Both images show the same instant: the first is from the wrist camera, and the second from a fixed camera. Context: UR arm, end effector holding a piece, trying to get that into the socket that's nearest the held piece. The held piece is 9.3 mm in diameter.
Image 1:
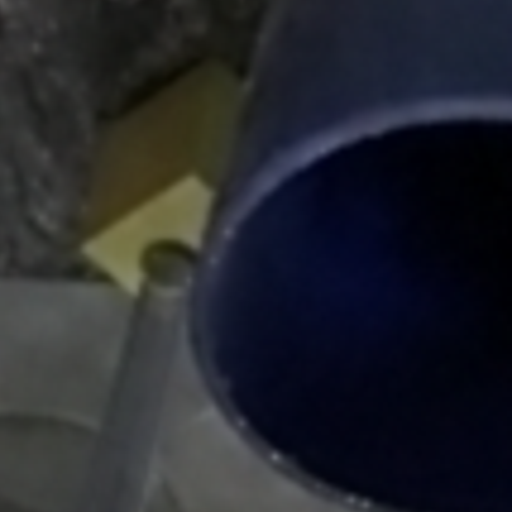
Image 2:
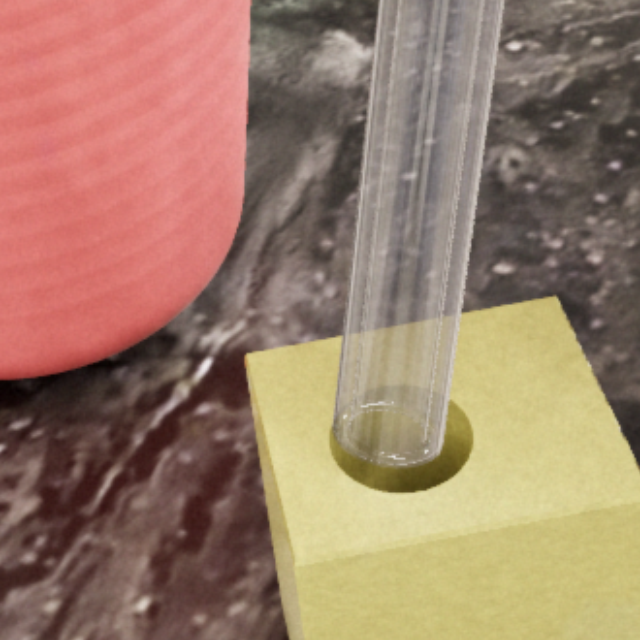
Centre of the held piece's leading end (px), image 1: (168, 275)
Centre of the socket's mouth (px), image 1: (170, 264)
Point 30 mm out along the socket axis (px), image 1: (148, 378)
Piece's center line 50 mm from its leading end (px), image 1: (136, 409)
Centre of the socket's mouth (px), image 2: (400, 437)
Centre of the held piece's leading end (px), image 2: (387, 435)
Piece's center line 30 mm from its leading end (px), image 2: (427, 110)
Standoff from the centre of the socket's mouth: 1 mm
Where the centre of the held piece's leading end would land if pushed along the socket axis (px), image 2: (388, 447)
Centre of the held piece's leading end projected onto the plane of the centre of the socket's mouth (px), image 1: (169, 270)
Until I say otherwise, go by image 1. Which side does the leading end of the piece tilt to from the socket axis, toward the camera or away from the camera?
Away
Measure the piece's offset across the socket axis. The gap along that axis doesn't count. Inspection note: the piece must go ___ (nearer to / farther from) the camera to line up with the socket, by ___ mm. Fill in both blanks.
Nearer to, 2 mm
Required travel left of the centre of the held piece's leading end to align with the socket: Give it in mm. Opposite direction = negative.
0
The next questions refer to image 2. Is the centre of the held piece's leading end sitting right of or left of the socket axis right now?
Left
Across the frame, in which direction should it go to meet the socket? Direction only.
right
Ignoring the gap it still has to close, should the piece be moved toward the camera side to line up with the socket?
No
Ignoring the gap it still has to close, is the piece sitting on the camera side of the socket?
Yes
